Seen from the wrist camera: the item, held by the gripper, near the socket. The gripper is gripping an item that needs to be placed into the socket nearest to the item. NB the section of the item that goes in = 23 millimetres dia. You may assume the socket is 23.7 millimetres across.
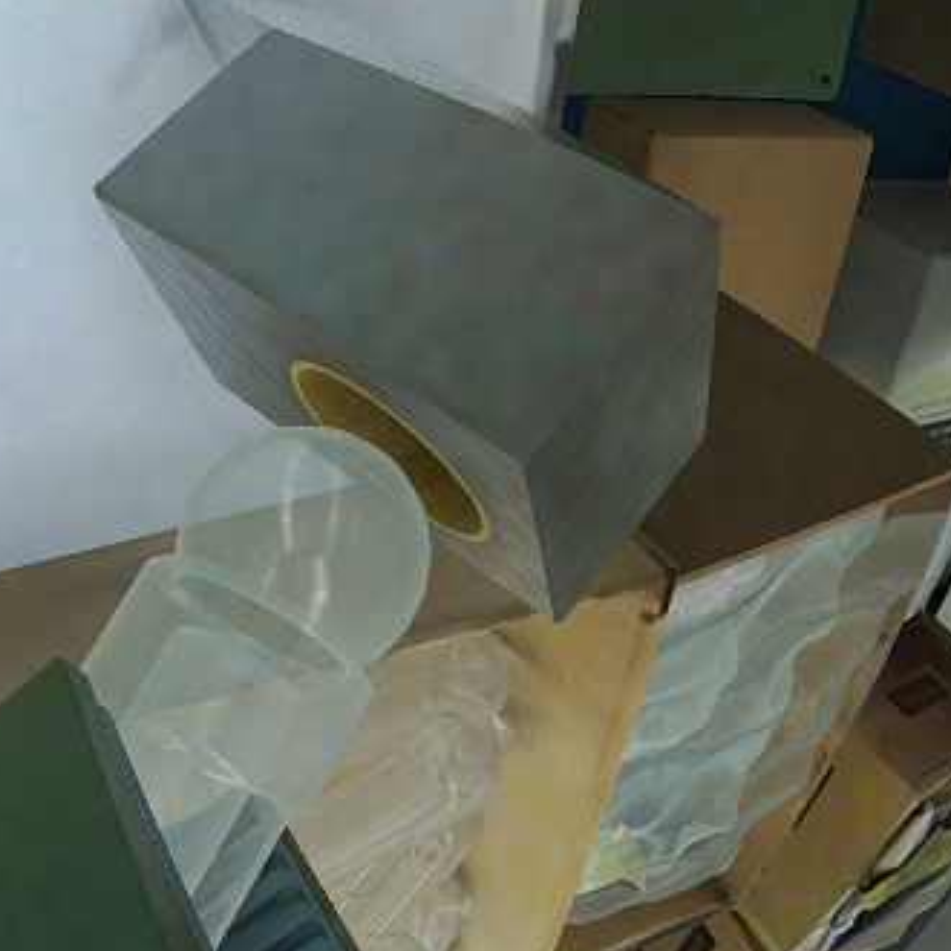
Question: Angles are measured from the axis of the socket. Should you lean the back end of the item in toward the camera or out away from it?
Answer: away
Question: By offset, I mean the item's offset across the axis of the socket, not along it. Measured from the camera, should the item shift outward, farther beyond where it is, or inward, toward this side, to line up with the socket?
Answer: Outward
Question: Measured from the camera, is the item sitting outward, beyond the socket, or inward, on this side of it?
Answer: Inward
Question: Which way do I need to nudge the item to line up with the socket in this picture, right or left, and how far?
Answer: Right, 2 mm
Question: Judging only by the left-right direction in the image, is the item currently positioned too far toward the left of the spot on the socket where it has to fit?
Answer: Yes
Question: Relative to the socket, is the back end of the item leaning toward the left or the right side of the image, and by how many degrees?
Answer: Toward the right side, 11 degrees
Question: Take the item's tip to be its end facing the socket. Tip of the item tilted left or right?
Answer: Left
